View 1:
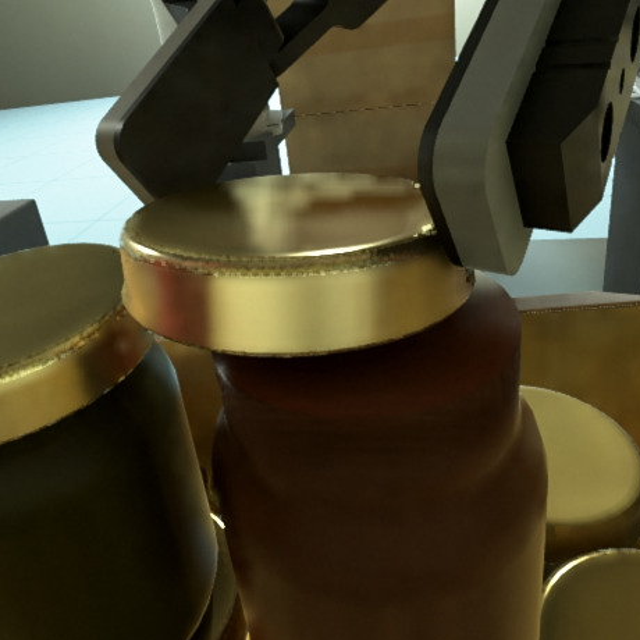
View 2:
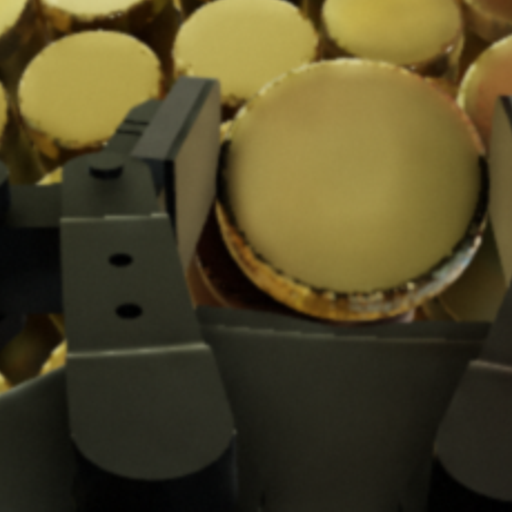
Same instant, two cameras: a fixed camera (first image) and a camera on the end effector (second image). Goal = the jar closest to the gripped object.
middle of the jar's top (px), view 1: [357, 312]
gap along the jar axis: 4.6 mm
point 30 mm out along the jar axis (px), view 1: [337, 104]

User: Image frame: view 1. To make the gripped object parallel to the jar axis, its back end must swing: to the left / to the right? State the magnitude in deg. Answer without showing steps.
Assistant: 4 deg left

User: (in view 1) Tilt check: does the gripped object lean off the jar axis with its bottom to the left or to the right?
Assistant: left

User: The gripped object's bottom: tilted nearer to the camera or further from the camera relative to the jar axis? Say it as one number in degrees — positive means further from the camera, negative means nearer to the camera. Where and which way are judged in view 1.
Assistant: -6

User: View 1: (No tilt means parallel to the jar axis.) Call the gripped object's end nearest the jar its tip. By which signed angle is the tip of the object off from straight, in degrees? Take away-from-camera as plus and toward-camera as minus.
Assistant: -6°
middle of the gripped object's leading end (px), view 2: [352, 194]
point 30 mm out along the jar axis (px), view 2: [295, 114]
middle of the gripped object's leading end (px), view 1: [295, 272]
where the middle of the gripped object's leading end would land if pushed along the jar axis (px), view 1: [298, 298]
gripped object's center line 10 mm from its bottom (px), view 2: [353, 171]
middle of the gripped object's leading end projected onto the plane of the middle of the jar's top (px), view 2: [351, 206]
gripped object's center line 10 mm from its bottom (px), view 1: [291, 208]
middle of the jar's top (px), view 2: [299, 205]

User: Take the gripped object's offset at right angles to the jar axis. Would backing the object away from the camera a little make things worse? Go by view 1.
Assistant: Yes

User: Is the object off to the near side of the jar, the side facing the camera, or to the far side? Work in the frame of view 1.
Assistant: far

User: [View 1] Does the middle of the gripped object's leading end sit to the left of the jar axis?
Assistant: yes

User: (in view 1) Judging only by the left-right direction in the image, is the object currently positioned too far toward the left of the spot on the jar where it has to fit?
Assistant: Yes

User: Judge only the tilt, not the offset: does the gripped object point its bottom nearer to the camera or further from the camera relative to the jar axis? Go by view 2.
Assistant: further
